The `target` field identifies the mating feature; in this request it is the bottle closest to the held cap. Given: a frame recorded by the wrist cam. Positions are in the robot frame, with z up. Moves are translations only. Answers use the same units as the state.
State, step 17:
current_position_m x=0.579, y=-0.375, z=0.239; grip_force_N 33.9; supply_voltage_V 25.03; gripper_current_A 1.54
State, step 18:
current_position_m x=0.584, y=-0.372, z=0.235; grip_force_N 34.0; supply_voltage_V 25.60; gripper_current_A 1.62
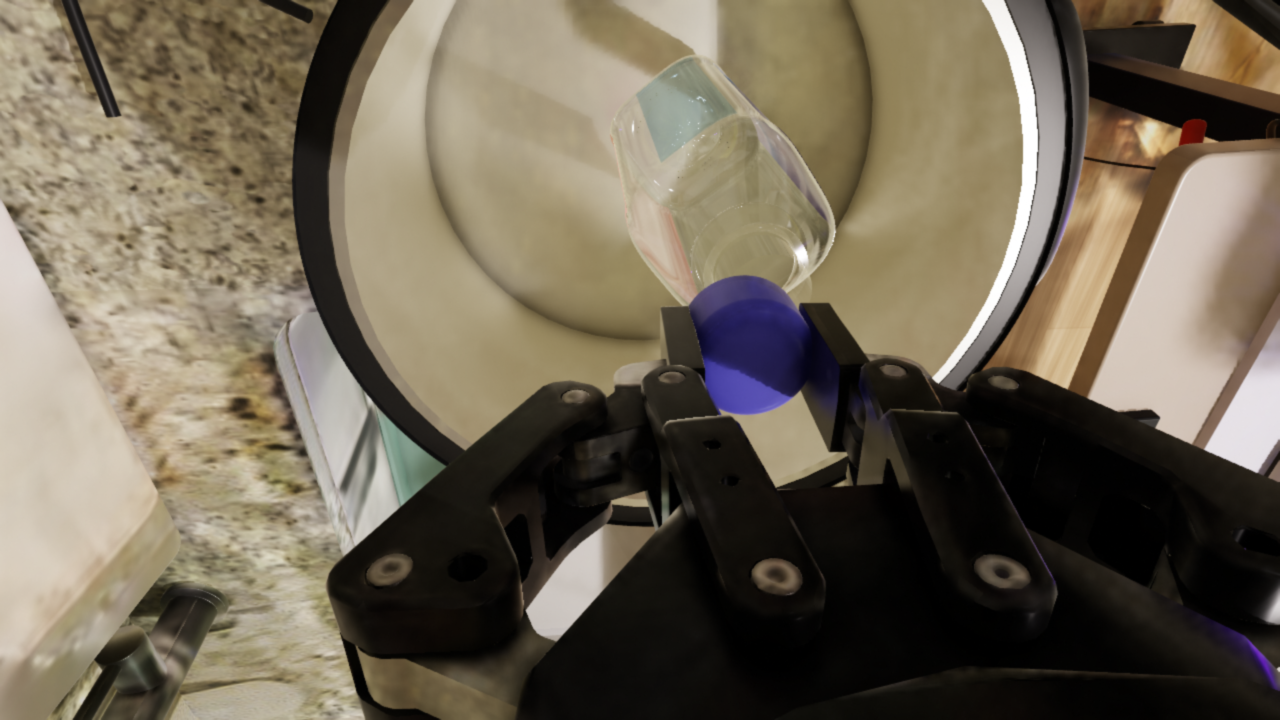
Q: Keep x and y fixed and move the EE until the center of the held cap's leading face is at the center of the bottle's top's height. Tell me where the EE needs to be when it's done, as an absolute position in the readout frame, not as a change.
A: x=0.584, y=-0.372, z=0.219
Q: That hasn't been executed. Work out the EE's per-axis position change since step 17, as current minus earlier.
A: x=0.005, y=0.003, z=-0.004
